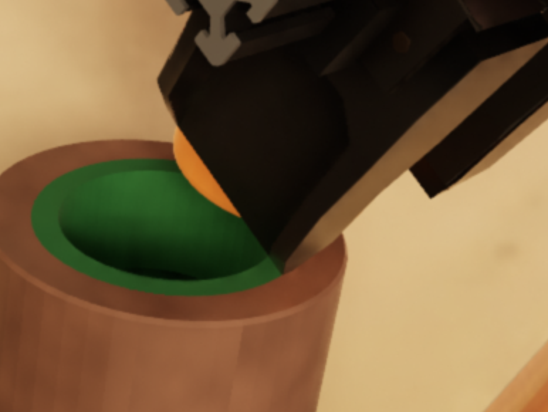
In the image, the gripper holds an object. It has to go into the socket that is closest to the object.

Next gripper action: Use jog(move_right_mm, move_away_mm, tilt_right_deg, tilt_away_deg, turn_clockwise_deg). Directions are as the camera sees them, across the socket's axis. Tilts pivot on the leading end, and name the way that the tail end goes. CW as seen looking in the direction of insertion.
jog(-11.7, -8.7, -9, 7, 0)
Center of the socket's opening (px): (166, 222)
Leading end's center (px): (268, 169)
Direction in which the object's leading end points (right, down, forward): [-0.29, 0.77, 0.57]
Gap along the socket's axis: 5.3 mm
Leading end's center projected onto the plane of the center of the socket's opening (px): (262, 205)
